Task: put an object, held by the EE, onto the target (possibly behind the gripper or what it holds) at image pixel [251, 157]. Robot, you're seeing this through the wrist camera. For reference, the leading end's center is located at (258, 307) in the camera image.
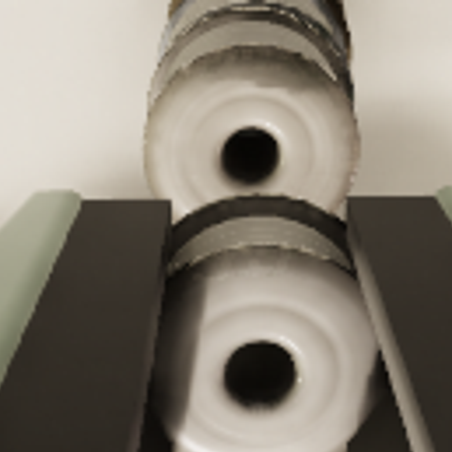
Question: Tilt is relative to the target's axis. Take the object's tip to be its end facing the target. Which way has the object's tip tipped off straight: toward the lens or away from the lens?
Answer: Away from the lens, by 4°.
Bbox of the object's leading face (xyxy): [135, 189, 381, 411]
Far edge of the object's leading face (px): (262, 411)
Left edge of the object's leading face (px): (135, 313)
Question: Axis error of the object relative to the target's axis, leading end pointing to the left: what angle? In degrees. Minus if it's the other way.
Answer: 0
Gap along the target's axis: 21.5 mm
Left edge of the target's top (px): (141, 164)
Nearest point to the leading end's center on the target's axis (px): (255, 265)
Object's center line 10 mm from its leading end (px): (260, 364)
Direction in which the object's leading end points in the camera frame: [0.01, -0.60, 0.80]
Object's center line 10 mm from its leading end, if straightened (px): (260, 372)
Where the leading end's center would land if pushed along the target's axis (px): (253, 196)
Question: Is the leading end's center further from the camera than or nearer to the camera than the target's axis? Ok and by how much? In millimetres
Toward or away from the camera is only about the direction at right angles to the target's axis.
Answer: 4.2 mm further
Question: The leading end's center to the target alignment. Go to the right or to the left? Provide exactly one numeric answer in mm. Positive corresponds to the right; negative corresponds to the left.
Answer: 0.0
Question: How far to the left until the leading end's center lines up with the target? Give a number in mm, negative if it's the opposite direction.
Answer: 0.0
